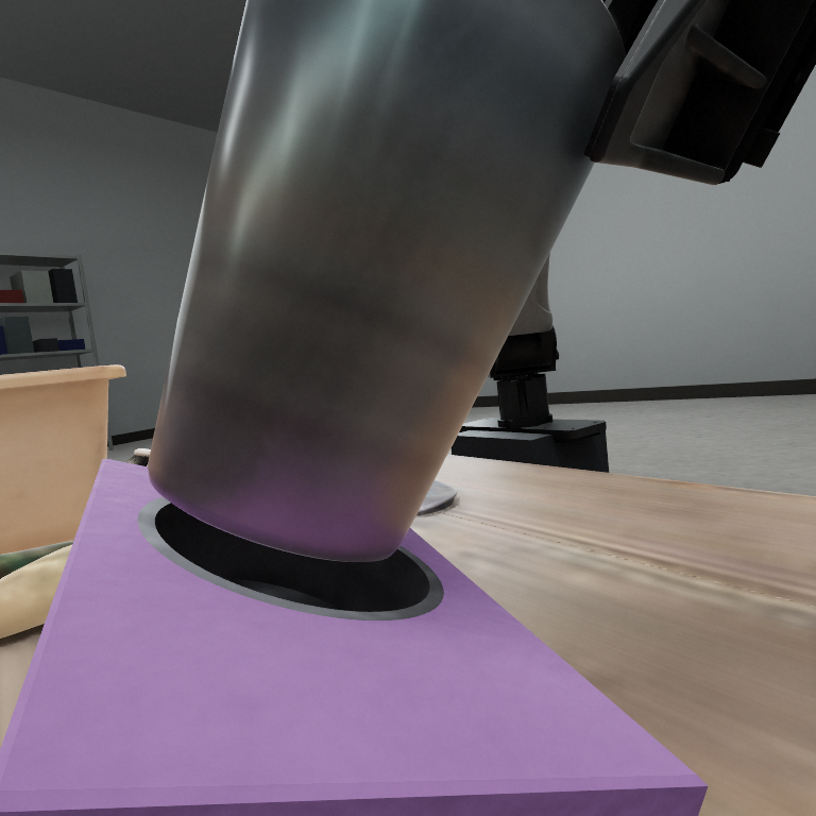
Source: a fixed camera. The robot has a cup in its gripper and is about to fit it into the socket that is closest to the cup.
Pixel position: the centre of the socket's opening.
(299, 544)
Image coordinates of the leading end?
(276, 513)
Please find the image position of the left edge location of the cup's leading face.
(152, 474)
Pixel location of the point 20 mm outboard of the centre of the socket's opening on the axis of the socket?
(327, 454)
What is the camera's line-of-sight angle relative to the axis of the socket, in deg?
72.3°
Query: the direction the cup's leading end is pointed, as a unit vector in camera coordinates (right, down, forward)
[-0.34, 0.94, -0.01]
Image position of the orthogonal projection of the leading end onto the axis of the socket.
(308, 516)
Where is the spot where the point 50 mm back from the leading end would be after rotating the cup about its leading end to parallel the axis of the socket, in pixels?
(349, 274)
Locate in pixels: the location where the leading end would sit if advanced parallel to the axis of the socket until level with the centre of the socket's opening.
(266, 543)
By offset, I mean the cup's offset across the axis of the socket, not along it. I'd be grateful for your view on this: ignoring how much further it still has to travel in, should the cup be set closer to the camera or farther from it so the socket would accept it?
farther
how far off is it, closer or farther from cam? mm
closer, 4 mm
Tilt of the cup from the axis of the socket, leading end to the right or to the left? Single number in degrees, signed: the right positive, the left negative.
-2.6
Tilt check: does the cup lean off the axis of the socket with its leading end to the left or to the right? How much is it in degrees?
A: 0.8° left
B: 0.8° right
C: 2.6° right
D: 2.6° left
D
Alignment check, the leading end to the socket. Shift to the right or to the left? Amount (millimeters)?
right, 6 mm
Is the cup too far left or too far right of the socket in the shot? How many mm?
Left, 6 mm
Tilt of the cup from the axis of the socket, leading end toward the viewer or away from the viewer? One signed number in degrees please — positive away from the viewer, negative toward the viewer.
-1.9
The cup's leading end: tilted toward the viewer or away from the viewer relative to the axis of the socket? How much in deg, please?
toward, 1.9°
